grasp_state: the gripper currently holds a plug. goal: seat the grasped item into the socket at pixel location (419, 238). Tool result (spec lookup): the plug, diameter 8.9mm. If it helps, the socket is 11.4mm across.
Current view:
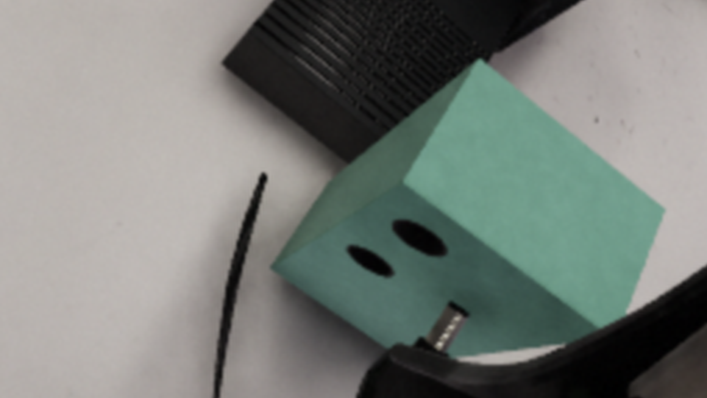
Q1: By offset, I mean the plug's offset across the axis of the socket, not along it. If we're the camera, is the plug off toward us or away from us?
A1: away from us
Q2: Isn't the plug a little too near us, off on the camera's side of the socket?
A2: No
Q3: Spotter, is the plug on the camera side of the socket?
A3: No
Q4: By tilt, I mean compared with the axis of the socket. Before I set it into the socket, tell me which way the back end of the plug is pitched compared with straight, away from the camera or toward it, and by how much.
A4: Away from the camera by 23°
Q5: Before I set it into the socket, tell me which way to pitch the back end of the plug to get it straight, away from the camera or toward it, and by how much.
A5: Toward the camera by 23°
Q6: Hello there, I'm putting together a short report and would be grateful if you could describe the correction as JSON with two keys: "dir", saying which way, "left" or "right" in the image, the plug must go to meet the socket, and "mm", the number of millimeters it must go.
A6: {"dir": "left", "mm": 14.8}
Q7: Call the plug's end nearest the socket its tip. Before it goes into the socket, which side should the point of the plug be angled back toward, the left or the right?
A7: It should be angled back toward the left.
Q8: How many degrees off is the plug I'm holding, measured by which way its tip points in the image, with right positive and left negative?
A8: 5°
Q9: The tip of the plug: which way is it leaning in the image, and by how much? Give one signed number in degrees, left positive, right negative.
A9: -5°
